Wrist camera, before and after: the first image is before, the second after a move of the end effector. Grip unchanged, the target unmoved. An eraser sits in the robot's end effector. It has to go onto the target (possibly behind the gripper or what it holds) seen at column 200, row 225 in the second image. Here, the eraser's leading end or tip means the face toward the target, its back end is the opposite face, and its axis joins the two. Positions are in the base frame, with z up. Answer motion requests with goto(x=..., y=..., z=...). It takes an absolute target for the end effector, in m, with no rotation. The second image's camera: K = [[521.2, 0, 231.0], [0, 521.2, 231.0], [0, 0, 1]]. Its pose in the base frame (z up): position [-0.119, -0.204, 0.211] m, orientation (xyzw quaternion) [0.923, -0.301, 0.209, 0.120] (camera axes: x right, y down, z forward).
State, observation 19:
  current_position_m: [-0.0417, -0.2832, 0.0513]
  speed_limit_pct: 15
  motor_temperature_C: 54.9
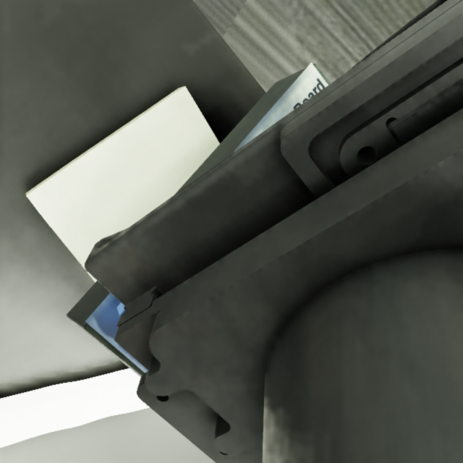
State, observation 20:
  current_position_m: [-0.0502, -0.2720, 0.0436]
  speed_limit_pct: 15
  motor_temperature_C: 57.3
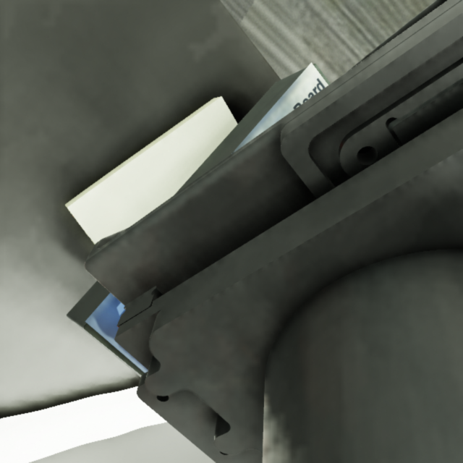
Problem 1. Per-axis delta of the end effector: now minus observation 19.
[-0.0085, 0.0112, -0.0077]

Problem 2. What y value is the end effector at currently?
-0.2720

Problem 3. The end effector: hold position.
goto(x=-0.0502, y=-0.2720, z=0.0436)

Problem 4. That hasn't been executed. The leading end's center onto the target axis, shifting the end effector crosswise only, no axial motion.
goto(x=-0.0530, y=-0.2677, z=0.0436)
